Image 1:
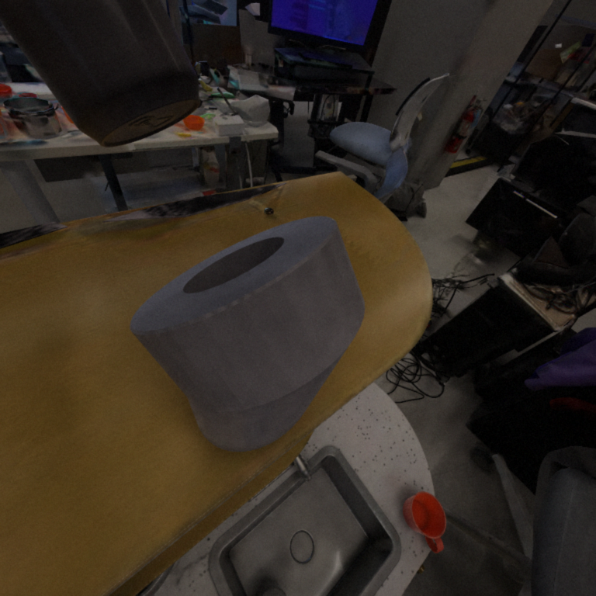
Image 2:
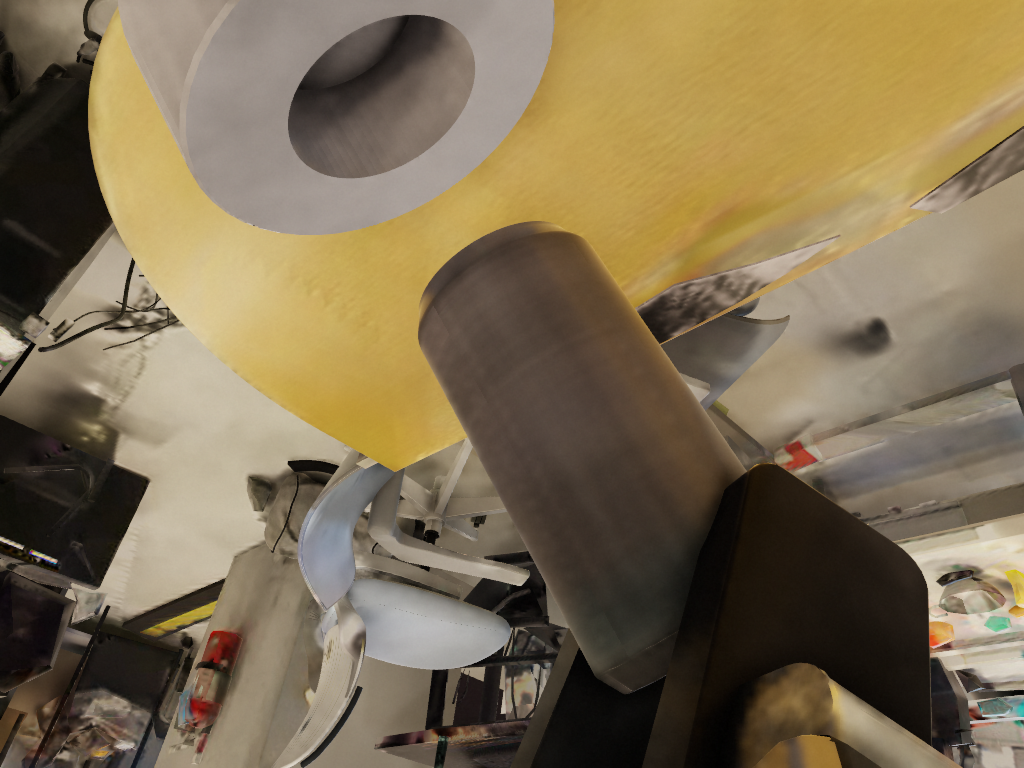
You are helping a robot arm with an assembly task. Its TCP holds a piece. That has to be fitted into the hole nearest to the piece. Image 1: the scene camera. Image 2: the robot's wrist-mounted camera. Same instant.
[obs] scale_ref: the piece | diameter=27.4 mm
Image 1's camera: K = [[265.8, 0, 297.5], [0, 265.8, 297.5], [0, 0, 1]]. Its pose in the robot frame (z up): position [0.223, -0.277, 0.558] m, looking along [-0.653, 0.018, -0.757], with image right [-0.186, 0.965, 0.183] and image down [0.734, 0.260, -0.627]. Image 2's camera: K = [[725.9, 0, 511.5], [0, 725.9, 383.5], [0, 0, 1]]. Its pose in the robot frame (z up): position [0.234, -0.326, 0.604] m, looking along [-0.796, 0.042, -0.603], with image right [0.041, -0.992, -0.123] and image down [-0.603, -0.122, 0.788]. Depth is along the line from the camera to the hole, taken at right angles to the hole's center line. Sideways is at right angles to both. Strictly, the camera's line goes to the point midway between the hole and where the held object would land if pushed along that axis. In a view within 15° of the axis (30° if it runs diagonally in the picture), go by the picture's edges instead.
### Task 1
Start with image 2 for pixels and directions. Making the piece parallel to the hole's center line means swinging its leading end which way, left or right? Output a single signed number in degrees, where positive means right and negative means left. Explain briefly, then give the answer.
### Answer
Leading end at (495, 281)
30 mm back along its center line: (605, 462)
If it were straight, that would be at (608, 464)
The difference has a component of 1.7 px left
At about 7.87 px/mm, that's 1.7 / 7.87 = 0.2 mm
Its back end leans asin(0.2 / 30) = 0° that way
Final answer: 0
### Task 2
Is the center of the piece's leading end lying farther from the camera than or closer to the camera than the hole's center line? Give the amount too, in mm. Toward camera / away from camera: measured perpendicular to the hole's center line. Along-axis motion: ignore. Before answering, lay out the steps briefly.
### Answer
Image 2: leading end at (495, 281), hole at (385, 105)
Image 1: leading end at (153, 124), hole at (234, 262)
Let g be the gap along the axis, d the offset away from image 2's camera, and s the offset to the right in image 2
s ≈ 0.1 mm
In image 2 it looks 27.0 mm out along the axis: 0.78 g + 0.63 d = 27.0
In image 1 it looks 35.2 mm out along the axis: 0.98 g + 0.2 d + 0.05 s = 35.2
Solving: g = 36.4 mm, d = -2.2 mm
Final answer: 2.2 mm closer
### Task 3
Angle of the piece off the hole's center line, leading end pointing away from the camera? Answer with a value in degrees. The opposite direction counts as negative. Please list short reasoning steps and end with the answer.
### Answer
If it were straight, the piece would be seen about 66° from end-on
It's seen about 61° from end-on
Its back end leans 66 - 61 = 5° closer to the camera, so its leading end points farther from the camera
Final answer: 5
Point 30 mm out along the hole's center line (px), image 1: (173, 154)
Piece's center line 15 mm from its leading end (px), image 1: (103, 40)
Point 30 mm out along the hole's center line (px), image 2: (477, 252)
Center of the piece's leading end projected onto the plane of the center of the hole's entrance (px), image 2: (381, 96)
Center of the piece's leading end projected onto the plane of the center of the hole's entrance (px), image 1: (232, 265)
